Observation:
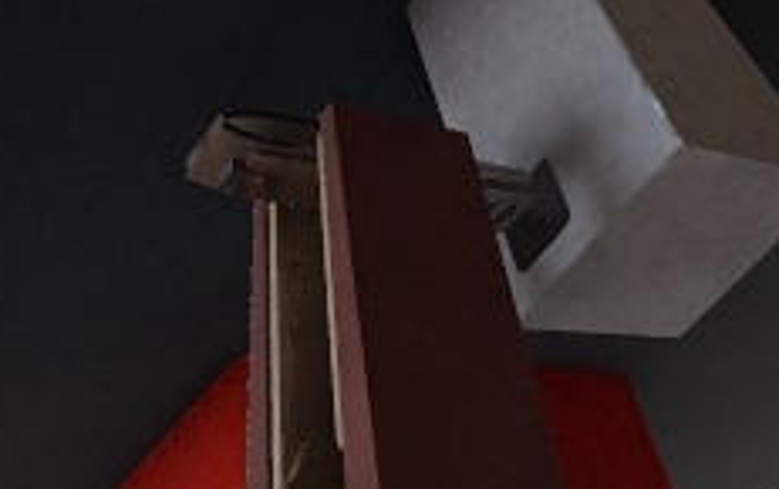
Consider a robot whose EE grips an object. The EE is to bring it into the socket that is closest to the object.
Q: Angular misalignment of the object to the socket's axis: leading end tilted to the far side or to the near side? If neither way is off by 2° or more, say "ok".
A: ok
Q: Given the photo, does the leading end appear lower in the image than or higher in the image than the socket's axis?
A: higher
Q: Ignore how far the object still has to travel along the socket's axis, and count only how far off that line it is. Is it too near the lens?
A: No
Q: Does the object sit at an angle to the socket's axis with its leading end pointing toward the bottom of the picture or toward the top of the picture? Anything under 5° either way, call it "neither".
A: neither
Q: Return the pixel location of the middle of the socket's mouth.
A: [533, 215]
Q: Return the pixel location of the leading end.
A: [516, 202]
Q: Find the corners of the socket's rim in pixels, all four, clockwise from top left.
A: [545, 154], [573, 218], [520, 278], [496, 212]
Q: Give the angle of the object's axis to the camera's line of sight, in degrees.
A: 51°
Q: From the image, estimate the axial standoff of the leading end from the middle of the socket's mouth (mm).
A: 2.5 mm
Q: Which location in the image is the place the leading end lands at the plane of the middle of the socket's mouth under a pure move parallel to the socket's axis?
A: [528, 203]
